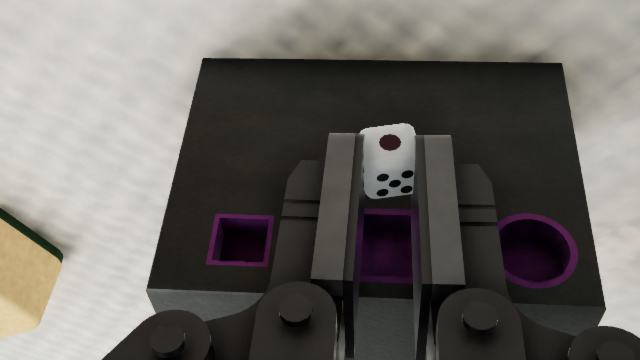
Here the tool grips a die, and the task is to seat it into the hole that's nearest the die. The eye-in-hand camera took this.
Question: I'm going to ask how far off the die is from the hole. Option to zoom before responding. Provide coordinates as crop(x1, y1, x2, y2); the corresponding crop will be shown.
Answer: crop(300, 90, 530, 320)
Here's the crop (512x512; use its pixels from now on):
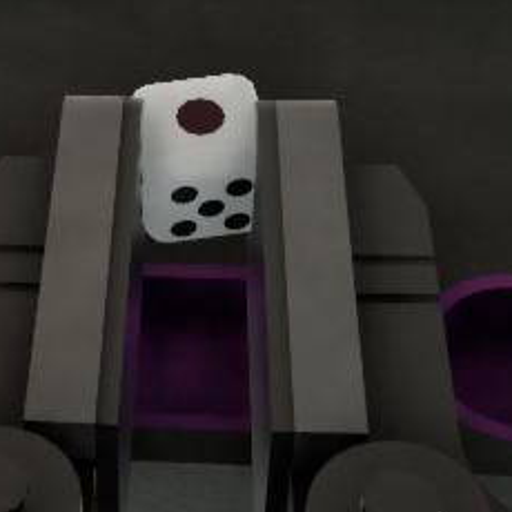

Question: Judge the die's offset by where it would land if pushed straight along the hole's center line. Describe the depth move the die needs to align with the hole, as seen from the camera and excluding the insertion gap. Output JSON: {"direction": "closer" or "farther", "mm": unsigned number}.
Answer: {"direction": "closer", "mm": 5.4}

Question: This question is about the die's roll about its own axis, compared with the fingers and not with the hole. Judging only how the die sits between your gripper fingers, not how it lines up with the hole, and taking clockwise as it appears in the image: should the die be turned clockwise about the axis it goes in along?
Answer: Yes

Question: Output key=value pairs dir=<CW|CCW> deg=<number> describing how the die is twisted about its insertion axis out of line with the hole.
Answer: dir=CCW deg=12

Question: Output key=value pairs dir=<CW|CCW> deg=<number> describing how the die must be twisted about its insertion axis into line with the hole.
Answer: dir=CW deg=12

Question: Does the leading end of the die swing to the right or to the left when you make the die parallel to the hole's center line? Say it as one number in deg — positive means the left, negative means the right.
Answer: 0

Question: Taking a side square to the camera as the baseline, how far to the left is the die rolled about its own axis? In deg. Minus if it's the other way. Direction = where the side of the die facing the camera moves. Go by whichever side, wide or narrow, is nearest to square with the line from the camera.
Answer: -12

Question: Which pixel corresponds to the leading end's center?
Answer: (198, 197)

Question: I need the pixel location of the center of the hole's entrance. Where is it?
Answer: (187, 343)

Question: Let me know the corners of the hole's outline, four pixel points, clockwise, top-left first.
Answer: (109, 274), (268, 279), (270, 417), (101, 411)

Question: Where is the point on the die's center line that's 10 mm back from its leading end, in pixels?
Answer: (200, 126)

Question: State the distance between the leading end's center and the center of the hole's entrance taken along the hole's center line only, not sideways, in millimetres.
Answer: 15.6 mm

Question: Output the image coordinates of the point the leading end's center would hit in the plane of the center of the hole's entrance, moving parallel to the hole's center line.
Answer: (194, 297)

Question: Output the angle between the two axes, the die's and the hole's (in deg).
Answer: 1 degree
